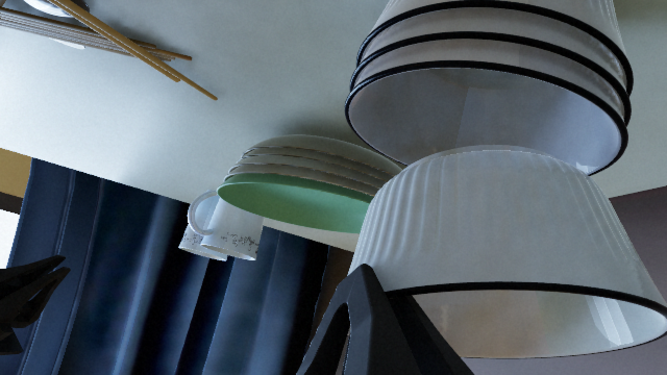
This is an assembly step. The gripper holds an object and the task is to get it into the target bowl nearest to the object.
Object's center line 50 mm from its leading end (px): (487, 311)
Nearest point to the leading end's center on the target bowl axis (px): (464, 186)
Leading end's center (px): (477, 190)

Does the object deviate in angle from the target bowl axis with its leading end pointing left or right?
Left

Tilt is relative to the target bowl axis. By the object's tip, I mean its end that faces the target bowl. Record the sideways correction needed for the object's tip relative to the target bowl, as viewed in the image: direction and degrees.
Right, 12°
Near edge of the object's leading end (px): (483, 144)
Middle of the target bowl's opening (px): (473, 138)
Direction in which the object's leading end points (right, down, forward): [0.06, -0.89, 0.46]
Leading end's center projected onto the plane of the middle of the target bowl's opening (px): (486, 142)
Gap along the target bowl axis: 22.0 mm
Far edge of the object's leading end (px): (473, 225)

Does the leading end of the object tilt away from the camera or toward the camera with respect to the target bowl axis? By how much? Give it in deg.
Away, 9°
